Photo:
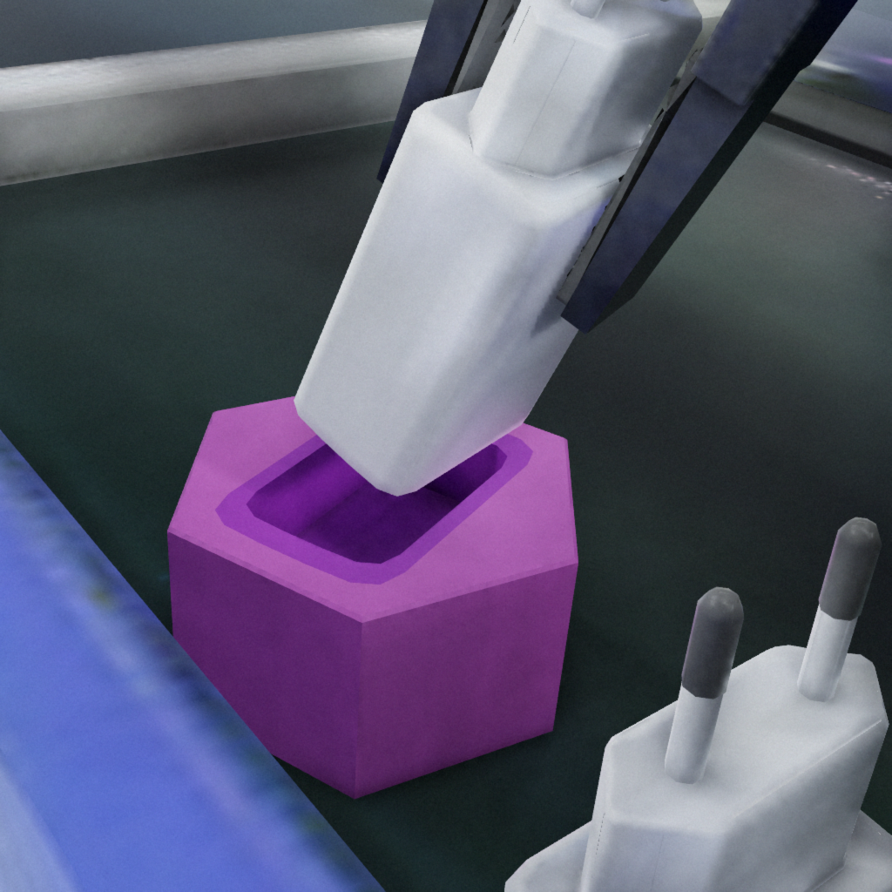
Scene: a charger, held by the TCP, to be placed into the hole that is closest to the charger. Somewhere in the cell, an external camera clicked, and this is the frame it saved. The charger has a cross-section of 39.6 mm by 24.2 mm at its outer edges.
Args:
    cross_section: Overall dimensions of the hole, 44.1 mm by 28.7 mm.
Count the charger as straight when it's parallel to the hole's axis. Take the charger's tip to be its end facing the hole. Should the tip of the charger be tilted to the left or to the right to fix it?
The tip should be tilted to the right.
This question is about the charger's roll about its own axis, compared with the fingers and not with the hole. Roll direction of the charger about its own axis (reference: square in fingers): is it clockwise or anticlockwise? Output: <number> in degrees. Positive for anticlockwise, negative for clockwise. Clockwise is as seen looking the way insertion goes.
-5
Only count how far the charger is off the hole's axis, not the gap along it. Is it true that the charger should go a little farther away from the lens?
Yes
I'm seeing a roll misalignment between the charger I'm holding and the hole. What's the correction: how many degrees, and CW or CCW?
5° CCW
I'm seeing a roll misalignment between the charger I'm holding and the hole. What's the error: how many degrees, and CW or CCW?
5° CW
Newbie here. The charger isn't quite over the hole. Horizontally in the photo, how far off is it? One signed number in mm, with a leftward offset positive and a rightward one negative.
-4.7 mm
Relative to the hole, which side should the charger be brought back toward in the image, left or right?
Left
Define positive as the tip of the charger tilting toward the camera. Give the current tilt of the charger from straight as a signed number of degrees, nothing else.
-12
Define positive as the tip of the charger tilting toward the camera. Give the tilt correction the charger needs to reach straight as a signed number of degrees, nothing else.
12
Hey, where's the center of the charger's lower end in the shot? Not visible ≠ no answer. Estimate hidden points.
[414, 412]
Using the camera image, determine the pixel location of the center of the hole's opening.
[382, 479]
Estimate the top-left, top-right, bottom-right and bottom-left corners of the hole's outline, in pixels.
[232, 508], [385, 402], [518, 452], [378, 573]
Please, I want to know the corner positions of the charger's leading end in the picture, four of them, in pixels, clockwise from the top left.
[278, 406], [434, 329], [536, 418], [390, 510]
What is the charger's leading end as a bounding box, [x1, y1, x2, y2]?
[278, 329, 536, 510]
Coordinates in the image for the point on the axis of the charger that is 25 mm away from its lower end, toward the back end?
[473, 295]
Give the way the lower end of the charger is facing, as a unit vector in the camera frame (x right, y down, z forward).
[-0.37, 0.67, 0.64]
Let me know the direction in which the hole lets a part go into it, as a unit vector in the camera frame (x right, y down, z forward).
[-0.07, 0.85, 0.52]
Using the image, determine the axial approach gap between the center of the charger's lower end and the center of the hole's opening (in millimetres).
15.7
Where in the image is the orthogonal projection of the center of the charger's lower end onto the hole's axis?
[386, 398]
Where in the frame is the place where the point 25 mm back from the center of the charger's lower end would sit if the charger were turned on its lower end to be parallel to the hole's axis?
[423, 268]
